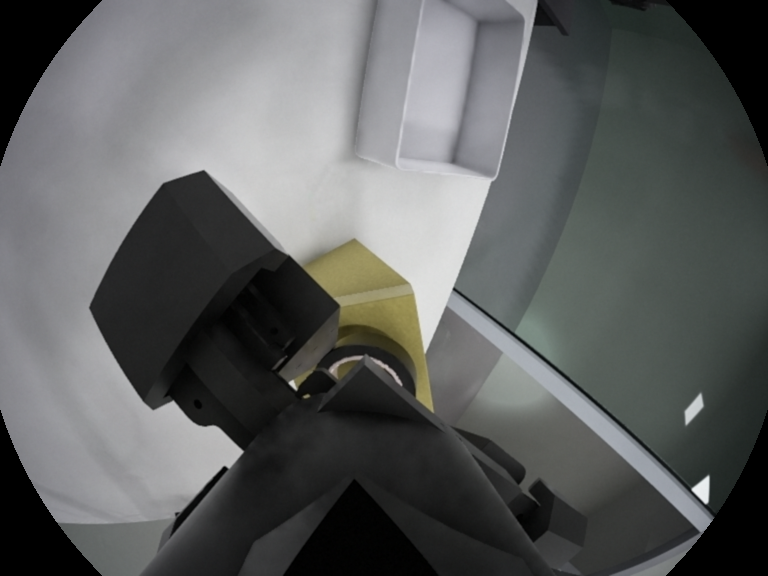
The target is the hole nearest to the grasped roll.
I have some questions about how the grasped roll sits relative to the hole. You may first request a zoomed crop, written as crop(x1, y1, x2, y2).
crop(250, 240, 490, 480)
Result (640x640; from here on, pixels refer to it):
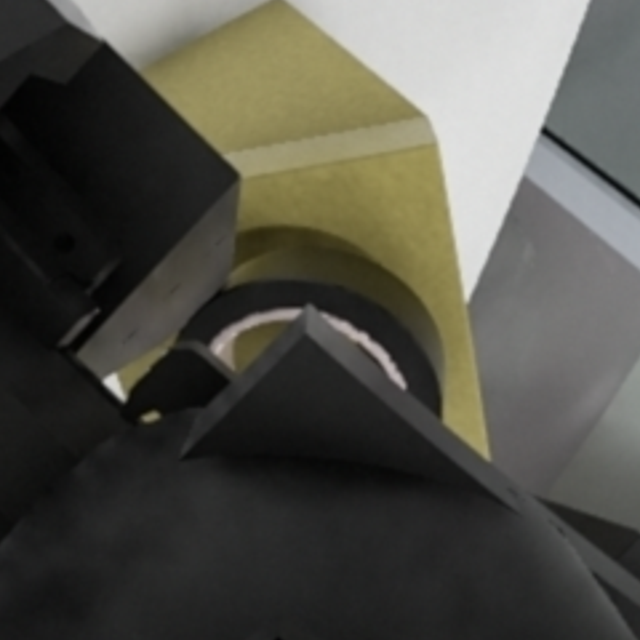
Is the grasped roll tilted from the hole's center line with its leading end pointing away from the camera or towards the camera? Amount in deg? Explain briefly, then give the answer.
Leading end at (318, 364)
10 mm back along its center line: (309, 386)
If it were straight, that would be at (315, 388)
The difference has a component of 0.9 px towards the camera
At about 4.18 px/mm, that's 0.9 / 4.18 = 0.2 mm
Its rear end leans asin(0.2 / 10) = 1° that way, so its leading end points away from the camera
=> Away, 1°
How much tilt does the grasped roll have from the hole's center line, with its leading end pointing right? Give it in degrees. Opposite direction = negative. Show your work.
Leading end at (318, 364)
10 mm back along its center line: (309, 386)
If it were straight, that would be at (315, 388)
The difference has a component of 5.7 px left
At about 4.99 px/mm, that's 5.7 / 4.99 = 1.1 mm
Its rear end leans asin(1.1 / 10) = 6° that way, so its leading end points right
=> 6
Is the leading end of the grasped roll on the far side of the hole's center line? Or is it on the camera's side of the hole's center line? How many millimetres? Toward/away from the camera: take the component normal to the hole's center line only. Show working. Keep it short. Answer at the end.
Leading end at (318, 364), hole at (288, 345)
Gap along the axis ≈ 3.8 mm
Pushed straight in, it lands at (320, 356)
Its miss has a component of 4.3 px away from the camera
Scale that way ≈ 3.98 px/mm
Offset = 4.3 / 3.98 = 1.1 mm
=> Far side, 1.1 mm
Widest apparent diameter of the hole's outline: 254 px
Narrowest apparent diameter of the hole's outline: 221 px
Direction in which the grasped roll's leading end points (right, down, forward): [0.13, -0.14, 0.98]
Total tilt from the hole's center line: 7°
